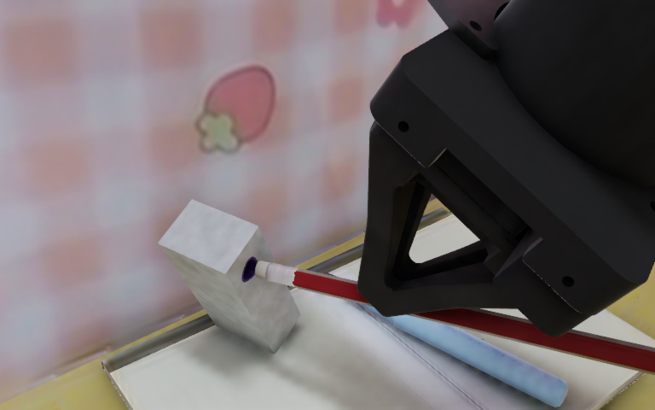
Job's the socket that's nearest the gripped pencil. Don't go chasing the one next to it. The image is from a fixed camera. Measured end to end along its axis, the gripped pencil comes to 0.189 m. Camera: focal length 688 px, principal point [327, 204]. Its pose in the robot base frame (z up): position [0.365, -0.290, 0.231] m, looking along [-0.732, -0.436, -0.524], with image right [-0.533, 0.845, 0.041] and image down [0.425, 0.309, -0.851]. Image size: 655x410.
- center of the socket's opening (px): [250, 269]
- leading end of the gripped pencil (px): [259, 268]
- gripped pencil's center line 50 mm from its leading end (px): [369, 294]
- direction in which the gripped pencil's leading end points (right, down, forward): [-0.83, -0.13, 0.54]
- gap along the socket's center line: 2.7 mm
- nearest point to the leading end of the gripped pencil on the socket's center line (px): [255, 271]
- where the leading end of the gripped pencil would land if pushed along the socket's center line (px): [253, 266]
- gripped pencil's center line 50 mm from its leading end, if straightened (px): [371, 317]
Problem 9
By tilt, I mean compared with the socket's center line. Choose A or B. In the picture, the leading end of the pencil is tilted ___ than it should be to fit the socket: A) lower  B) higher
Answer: A
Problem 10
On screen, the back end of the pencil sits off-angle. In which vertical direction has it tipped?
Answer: Up
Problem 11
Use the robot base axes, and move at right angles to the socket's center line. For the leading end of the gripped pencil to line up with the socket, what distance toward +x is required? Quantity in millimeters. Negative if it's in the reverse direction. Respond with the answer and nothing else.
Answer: 2.2
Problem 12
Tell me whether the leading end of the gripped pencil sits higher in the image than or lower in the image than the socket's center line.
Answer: higher
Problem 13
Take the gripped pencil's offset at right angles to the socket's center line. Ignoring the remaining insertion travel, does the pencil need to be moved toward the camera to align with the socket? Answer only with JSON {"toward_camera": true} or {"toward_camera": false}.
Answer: {"toward_camera": true}
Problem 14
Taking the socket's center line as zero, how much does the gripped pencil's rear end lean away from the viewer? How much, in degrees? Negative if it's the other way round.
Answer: -9
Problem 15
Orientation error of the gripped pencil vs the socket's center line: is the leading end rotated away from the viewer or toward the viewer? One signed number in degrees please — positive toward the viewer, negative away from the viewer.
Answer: -9
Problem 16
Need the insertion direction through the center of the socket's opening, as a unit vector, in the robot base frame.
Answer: [0.00, -1.00, 0.00]
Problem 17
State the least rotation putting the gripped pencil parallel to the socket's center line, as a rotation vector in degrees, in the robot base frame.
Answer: [-12, 0, 1]
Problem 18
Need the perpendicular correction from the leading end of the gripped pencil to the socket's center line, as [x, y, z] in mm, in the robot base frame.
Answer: [2.2, 0.0, -0.1]
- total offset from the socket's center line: 2.2 mm
